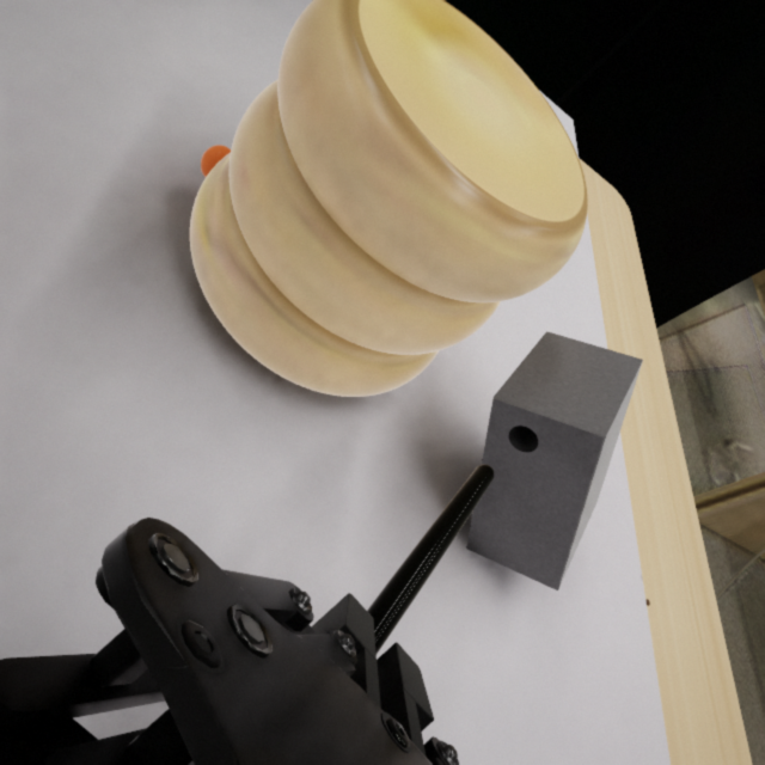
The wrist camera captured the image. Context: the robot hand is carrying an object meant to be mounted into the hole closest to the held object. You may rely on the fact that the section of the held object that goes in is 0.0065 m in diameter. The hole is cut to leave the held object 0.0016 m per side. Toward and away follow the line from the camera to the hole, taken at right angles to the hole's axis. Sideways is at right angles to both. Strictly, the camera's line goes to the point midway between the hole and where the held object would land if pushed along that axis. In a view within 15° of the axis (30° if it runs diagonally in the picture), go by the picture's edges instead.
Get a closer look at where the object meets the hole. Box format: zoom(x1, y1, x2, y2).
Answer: zoom(380, 340, 570, 530)
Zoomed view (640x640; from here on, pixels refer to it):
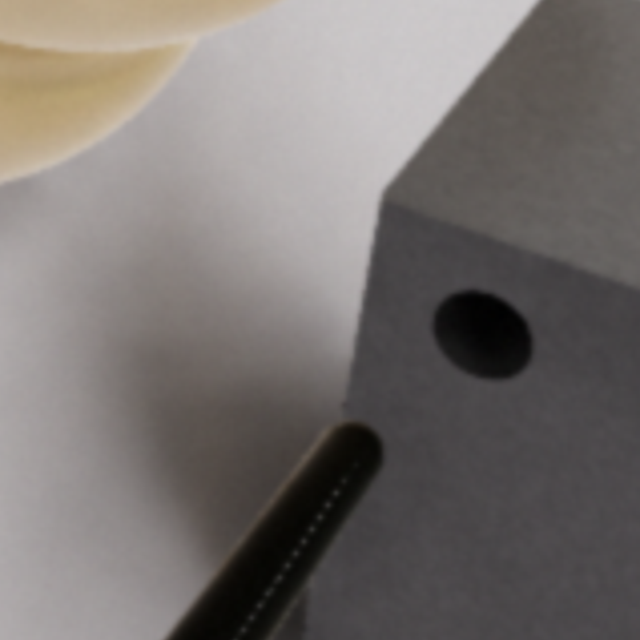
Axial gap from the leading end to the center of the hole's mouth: 25 mm
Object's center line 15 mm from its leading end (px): [290, 539]
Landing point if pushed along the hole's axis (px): [467, 288]
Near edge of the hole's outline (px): [505, 301]
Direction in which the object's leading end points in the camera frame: [0.51, -0.44, 0.74]
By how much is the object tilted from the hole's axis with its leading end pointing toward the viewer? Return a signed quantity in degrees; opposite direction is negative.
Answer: -0.5
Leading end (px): [363, 436]
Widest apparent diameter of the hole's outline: 106 px
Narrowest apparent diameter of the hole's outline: 81 px
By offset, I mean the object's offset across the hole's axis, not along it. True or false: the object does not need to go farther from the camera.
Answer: False
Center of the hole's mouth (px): [482, 335]
